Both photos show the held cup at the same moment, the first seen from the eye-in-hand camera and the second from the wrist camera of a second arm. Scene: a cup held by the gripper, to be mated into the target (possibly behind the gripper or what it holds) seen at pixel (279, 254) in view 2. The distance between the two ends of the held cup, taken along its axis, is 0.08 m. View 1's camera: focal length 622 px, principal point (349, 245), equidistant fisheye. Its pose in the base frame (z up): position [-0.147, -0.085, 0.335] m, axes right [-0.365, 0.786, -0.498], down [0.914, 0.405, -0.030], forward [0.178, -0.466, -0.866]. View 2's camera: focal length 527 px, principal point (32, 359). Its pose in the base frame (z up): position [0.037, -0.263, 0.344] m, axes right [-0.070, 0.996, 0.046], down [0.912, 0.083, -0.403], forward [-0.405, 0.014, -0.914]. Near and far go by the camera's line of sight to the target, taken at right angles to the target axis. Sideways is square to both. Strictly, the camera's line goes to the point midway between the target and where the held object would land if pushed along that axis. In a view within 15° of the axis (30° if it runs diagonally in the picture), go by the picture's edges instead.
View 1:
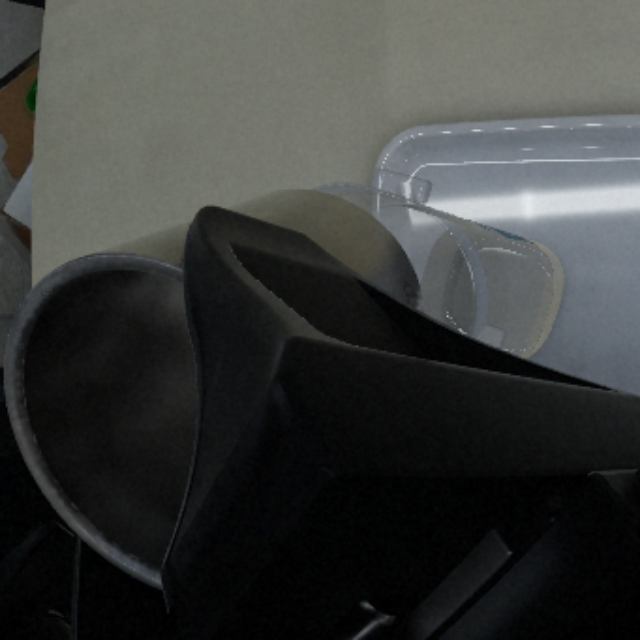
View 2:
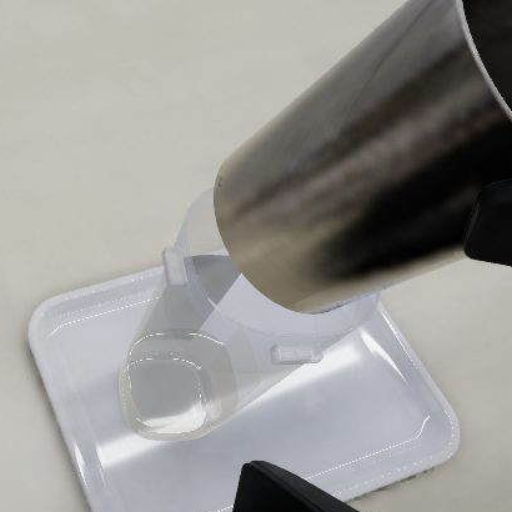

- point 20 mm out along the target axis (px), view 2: (305, 222)
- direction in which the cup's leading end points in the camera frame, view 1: [0.27, -0.21, 0.94]
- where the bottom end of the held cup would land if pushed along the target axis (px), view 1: (335, 308)
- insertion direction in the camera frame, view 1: [0.50, 0.03, 0.87]
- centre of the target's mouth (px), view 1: (349, 313)
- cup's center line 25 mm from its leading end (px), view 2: (351, 189)
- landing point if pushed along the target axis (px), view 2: (267, 254)
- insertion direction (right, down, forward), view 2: [-0.05, 0.40, 0.91]
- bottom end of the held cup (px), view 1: (301, 312)
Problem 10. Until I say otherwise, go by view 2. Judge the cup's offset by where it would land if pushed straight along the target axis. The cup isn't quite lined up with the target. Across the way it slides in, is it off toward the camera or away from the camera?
toward
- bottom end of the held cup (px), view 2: (290, 225)
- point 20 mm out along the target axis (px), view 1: (313, 318)
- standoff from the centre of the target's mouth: 19 mm
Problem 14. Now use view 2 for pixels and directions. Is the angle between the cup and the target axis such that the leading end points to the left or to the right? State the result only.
left
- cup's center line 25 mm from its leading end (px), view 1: (267, 343)
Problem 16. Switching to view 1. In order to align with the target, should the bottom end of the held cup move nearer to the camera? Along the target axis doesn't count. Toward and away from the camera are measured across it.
yes
